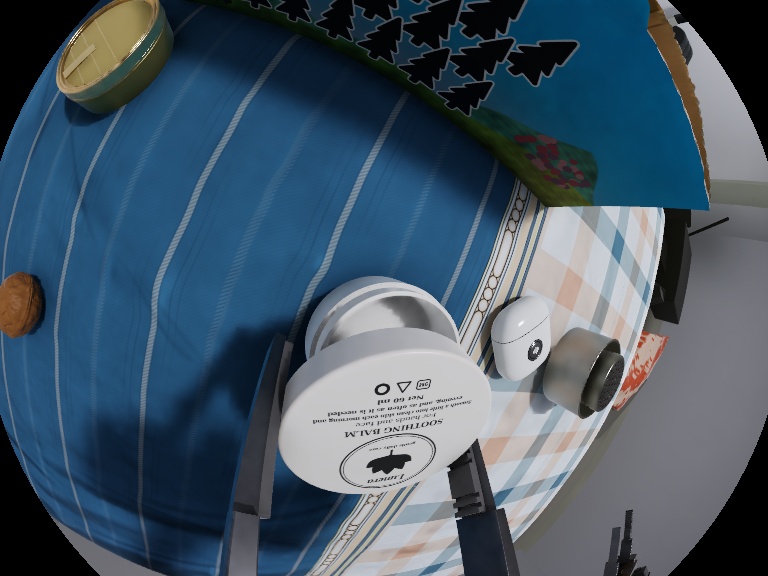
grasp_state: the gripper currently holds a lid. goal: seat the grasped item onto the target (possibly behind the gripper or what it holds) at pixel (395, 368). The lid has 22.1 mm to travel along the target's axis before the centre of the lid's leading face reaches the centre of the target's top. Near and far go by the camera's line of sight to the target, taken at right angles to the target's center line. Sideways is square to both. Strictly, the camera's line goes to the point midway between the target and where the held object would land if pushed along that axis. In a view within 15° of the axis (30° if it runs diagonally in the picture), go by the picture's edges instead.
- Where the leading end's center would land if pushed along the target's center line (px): [365, 385]

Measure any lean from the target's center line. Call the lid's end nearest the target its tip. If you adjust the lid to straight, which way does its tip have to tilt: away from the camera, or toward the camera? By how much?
Away from the camera, 7 degrees
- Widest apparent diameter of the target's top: 154 px
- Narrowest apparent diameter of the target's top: 128 px

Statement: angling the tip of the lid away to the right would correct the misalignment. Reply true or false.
false

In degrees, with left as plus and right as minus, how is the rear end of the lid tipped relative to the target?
+10°
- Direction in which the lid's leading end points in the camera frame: [-0.25, -0.35, 0.90]
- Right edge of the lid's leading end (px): [472, 363]
